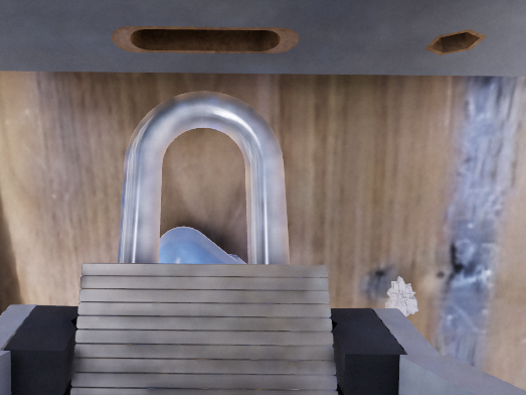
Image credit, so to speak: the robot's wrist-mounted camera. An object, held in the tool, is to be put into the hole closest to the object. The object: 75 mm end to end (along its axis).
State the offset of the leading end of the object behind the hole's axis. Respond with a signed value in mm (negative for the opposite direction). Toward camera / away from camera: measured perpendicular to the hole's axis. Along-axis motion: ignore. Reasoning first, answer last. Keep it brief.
Leading end at (203, 92), hole at (205, 40)
Gap along the axis ≈ 14.4 mm
Pushed straight in, it lands at (204, 34)
Its miss has a component of 6.0 px toward the viewer
Scale that way ≈ 2.07 px/mm
Offset = 6.0 / 2.07 = 2.9 mm
So: -2.9

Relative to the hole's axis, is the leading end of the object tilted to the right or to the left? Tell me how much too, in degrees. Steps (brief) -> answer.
Leading end at (203, 92)
50 mm back along its center line: (203, 345)
If it were straight, that would be at (201, 344)
The difference has a component of 2.0 px to the right
At about 5.45 px/mm, that's 2.0 / 5.45 = 0.4 mm
Its tail end leans asin(0.4 / 50) = 0° that way
So: 0°

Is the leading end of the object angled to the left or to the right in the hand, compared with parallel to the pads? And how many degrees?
0°
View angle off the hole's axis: 62°
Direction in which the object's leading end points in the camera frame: [0.01, -0.94, 0.35]
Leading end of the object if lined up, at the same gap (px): (204, 97)
